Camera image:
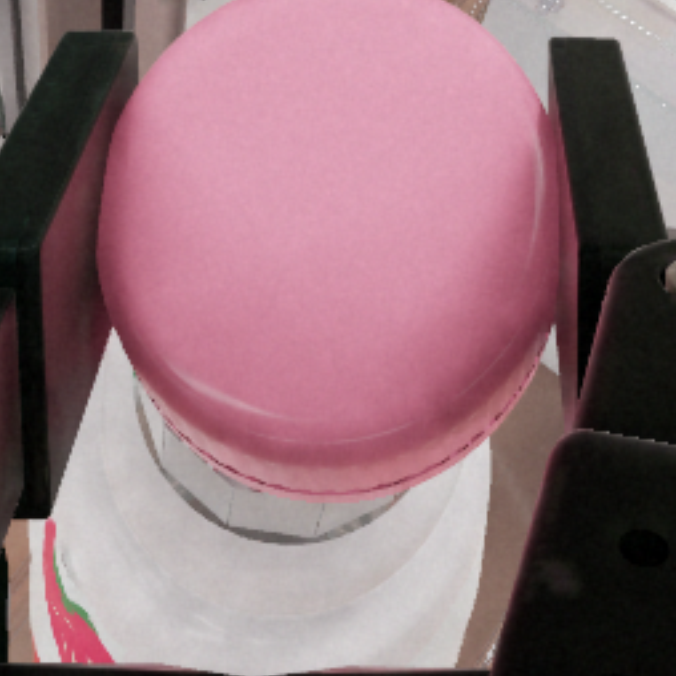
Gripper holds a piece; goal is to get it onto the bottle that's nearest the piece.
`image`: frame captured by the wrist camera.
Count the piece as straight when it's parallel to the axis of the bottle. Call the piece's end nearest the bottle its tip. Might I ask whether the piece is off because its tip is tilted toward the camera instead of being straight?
No
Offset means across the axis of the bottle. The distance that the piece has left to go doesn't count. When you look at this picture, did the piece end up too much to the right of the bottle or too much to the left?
right
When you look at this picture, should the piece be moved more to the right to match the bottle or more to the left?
left
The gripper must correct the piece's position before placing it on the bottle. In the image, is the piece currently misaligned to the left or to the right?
To the right
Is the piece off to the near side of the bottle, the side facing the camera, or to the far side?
near
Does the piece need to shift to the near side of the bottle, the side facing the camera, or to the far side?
far
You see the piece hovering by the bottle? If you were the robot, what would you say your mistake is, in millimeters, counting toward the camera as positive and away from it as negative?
+4.0 mm
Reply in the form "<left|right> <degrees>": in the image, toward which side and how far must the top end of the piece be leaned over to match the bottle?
right 7
